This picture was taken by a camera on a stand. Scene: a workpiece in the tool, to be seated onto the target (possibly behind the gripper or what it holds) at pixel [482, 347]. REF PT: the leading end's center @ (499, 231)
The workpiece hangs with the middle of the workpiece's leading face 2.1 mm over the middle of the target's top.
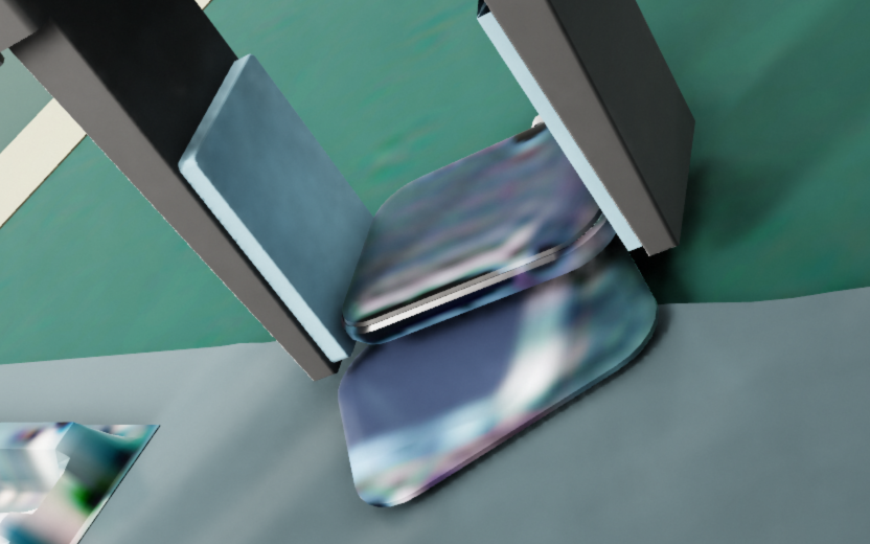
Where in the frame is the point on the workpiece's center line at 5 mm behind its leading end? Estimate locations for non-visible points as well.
(481, 206)
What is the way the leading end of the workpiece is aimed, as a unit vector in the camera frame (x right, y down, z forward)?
[0.56, 0.70, 0.45]
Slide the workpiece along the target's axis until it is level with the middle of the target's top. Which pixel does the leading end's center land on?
(507, 242)
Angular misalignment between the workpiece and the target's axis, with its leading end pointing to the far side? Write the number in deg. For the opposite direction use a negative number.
-2
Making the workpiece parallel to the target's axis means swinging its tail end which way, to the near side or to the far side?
near side
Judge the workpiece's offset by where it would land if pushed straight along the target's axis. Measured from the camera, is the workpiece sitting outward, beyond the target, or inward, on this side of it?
Outward
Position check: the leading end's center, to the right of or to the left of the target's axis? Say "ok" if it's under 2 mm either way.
right
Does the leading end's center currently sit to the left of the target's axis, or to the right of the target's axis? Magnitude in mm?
11.7 mm right
